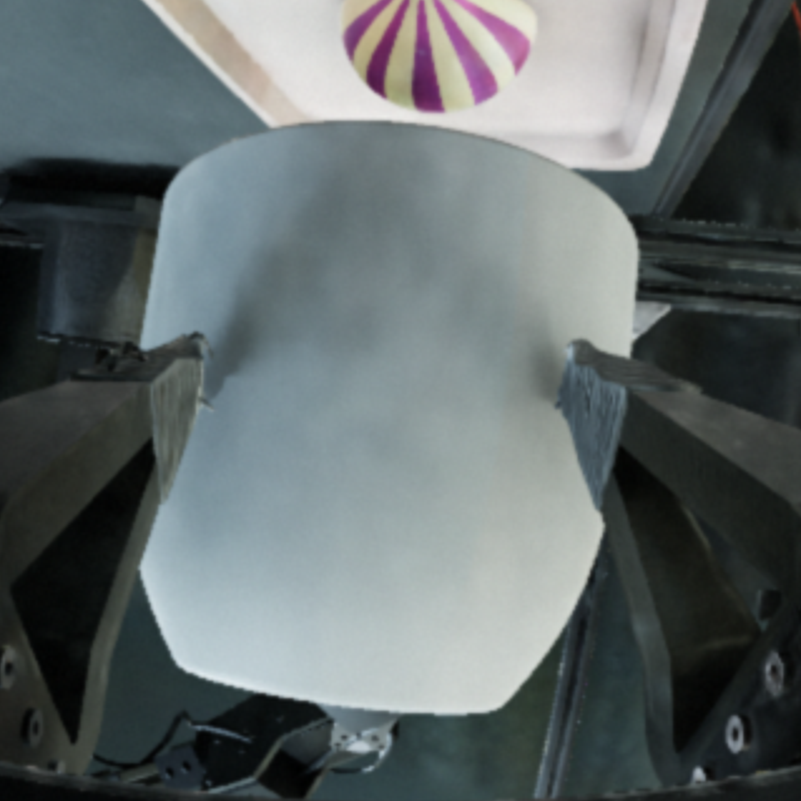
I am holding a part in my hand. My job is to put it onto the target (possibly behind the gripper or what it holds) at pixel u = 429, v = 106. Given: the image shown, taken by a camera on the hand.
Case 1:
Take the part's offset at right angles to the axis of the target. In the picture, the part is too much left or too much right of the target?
Too much left
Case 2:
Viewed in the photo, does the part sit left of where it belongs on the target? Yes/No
Yes
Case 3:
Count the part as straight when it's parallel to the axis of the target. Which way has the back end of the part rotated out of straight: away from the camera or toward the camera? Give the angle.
Toward the camera, 15.2°
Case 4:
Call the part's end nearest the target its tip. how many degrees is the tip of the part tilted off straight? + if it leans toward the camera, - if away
-15.2°
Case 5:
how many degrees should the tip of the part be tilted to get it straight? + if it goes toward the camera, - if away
+15.2°
